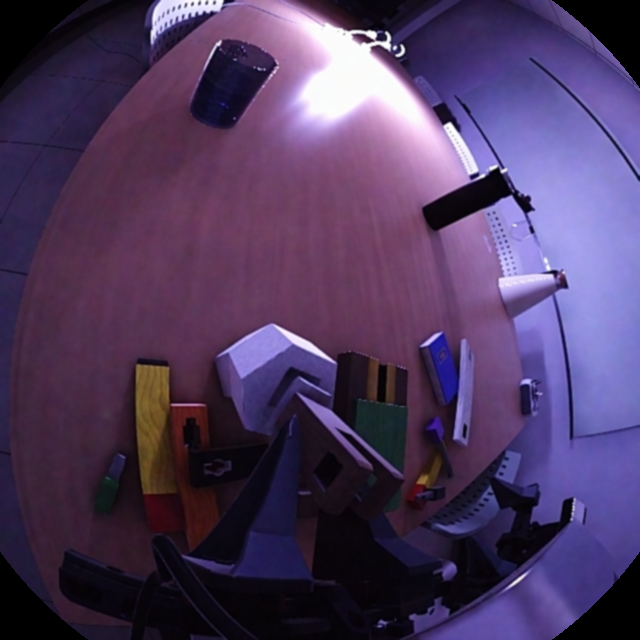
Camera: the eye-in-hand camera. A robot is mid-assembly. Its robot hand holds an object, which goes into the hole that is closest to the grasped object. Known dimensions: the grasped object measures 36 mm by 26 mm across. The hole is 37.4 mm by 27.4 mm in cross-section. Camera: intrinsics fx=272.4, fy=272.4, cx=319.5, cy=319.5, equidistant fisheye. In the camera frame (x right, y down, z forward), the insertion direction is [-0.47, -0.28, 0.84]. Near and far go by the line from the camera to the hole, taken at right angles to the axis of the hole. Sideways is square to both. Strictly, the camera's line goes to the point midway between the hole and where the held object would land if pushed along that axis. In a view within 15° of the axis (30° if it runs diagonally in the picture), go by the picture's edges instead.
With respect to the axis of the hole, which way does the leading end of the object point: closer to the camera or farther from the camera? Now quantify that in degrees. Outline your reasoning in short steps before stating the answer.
If it were straight, the object would be seen about 43° from end-on
It's seen about 30° from end-on
Its tail end leans 43 - 30 = 13° closer to the camera, so its leading end points farther from the camera
So: Farther, 13 deg
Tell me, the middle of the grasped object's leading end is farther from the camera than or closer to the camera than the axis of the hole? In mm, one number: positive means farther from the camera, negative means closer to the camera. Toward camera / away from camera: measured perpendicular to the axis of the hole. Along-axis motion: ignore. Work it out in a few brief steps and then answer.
Leading end at [297, 410], hole at [292, 397]
Gap along the axis ≈ 16.5 mm
Pushed straight in, it lands at [287, 396]
Its miss has a component of 3.9 px closer to the camera
Scale that way ≈ 1.21 px/mm
Offset = 3.9 / 1.21 = 3.2 mm
So: -3.2
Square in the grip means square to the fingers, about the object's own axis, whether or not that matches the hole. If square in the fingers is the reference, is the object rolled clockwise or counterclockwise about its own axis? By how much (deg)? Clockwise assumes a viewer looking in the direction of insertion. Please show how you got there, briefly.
Across its leading end, its midline runs from [281, 434] to [314, 385]
Square in the fingers, that would run from [284, 435] to [311, 383]
So it's rolled about 6° clockwise
So: Clockwise, 6 deg
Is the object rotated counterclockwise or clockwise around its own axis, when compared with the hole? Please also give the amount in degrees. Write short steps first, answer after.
Across its leading end, its midline runs from [281, 434] to [314, 385]
Matched to the hole, that would run from [284, 435] to [311, 383]
So it's rolled about 6° clockwise
So: Clockwise, 6 deg
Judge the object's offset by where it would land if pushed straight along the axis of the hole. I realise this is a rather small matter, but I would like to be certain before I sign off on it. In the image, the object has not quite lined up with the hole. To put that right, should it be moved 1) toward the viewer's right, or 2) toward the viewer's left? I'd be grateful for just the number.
1
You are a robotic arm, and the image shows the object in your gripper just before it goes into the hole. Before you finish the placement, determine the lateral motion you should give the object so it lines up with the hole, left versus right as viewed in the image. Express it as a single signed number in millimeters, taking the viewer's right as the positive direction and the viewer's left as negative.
+2.1 mm
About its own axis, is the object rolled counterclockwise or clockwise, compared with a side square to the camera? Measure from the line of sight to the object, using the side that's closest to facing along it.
Counterclockwise
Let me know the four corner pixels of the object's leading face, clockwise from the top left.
[296, 374], [330, 394], [298, 442], [263, 425]
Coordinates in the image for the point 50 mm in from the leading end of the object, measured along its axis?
[332, 455]
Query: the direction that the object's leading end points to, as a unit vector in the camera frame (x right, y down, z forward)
[-0.37, -0.10, 0.92]
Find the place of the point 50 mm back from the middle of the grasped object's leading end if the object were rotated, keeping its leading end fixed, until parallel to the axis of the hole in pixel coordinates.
[343, 467]
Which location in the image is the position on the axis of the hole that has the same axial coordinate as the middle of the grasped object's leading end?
[302, 411]
